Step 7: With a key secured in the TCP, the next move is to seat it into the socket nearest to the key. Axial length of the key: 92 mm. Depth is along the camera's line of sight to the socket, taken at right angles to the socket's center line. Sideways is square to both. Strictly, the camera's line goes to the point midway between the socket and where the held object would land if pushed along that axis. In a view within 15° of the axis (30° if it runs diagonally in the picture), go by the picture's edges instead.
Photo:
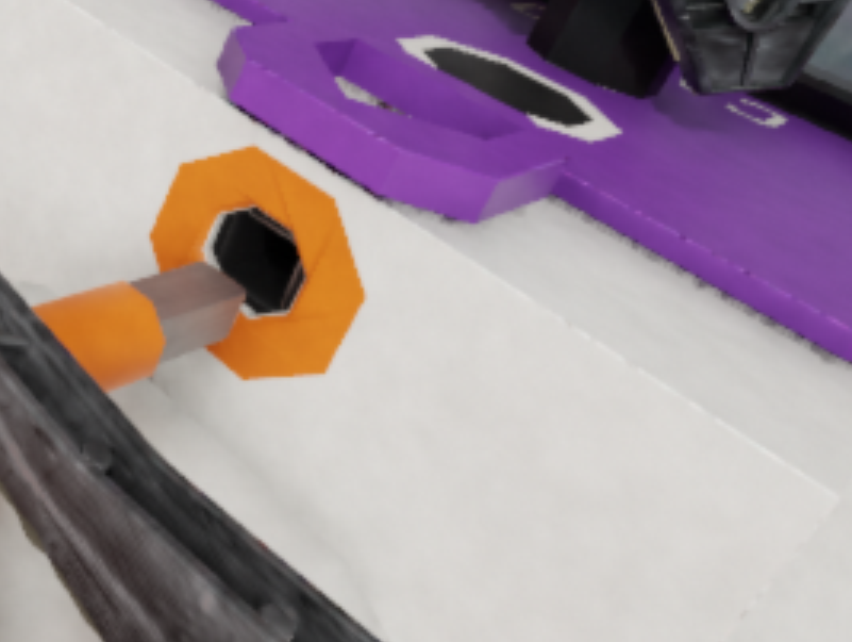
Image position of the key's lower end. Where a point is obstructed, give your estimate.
(225, 295)
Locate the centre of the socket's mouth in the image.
(248, 263)
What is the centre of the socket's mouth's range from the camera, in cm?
17.0 cm
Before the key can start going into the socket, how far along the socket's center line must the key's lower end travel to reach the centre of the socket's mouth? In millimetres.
4.5 mm
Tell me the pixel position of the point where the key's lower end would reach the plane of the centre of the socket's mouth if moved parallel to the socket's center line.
(243, 288)
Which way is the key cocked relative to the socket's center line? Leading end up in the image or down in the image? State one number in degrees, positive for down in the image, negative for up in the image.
0
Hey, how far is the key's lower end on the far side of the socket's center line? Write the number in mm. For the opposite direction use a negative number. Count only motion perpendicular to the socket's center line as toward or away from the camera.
2.6
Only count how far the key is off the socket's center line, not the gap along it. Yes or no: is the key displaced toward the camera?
No
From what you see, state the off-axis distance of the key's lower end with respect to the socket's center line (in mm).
4.0
